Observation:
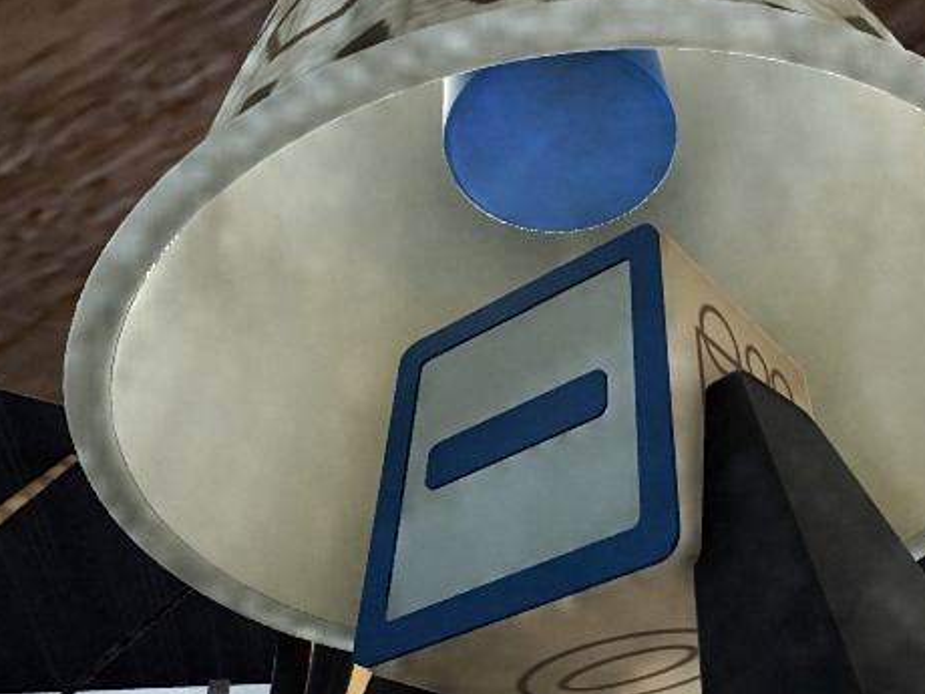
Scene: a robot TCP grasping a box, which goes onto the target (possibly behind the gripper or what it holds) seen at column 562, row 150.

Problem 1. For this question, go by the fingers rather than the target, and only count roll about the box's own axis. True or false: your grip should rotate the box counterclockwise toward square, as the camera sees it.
True
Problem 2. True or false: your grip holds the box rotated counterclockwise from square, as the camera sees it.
False
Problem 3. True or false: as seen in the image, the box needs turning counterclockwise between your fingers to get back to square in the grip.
True
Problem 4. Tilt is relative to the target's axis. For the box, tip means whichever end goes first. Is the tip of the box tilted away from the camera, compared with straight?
No
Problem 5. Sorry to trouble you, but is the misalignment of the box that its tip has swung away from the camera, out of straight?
No
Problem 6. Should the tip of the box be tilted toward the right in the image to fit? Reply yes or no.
no
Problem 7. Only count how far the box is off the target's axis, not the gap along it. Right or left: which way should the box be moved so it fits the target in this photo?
left
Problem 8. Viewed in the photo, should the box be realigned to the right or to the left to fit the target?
Left
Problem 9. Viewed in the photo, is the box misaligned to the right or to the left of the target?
Right
